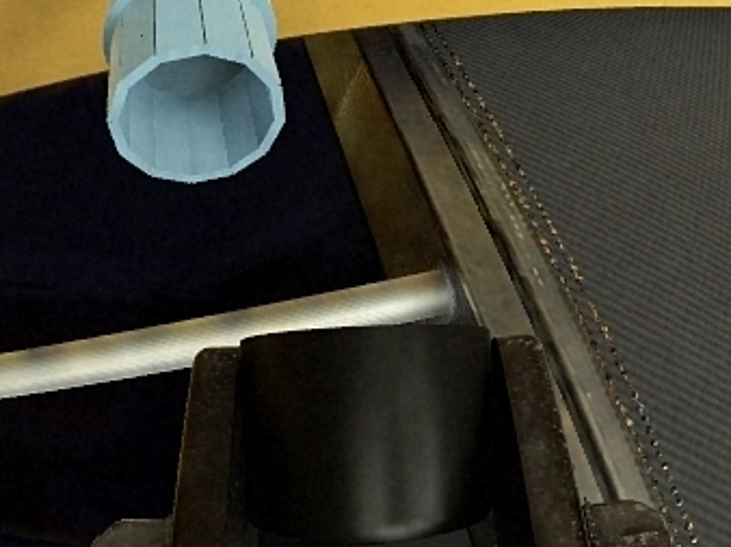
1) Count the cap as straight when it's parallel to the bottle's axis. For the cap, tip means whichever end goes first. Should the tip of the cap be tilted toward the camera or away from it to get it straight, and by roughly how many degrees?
Away from the camera, 23°

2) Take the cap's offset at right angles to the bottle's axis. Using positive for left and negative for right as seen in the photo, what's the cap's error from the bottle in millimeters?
-18.8 mm

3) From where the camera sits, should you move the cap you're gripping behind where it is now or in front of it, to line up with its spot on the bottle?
In front

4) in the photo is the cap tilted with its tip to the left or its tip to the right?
right

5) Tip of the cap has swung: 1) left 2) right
2
